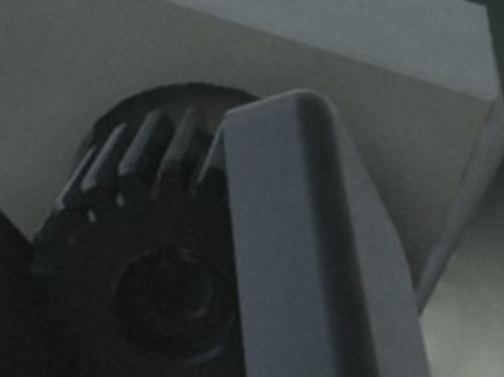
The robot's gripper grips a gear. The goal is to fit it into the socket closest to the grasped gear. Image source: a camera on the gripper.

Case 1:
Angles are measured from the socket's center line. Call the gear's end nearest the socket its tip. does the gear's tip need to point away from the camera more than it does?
no
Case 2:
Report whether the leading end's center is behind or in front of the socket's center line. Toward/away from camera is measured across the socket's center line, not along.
In front
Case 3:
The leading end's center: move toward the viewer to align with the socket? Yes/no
No
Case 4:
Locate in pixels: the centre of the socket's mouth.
(203, 212)
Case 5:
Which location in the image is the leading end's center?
(198, 235)
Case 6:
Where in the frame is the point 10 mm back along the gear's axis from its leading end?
(177, 295)
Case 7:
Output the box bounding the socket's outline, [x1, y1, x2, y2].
[68, 82, 345, 331]
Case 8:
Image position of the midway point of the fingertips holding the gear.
(157, 228)
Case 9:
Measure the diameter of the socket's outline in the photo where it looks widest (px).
281
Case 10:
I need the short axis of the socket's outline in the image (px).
242
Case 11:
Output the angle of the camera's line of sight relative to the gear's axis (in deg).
27
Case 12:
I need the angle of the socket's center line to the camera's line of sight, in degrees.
31
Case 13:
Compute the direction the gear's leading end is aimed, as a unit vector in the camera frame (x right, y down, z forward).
[0.18, -0.29, 0.94]
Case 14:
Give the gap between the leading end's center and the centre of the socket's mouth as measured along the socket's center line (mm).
6.1
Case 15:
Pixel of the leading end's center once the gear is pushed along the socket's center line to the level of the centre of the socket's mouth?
(211, 198)
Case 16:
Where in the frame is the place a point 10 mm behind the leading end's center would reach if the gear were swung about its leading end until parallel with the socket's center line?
(173, 305)
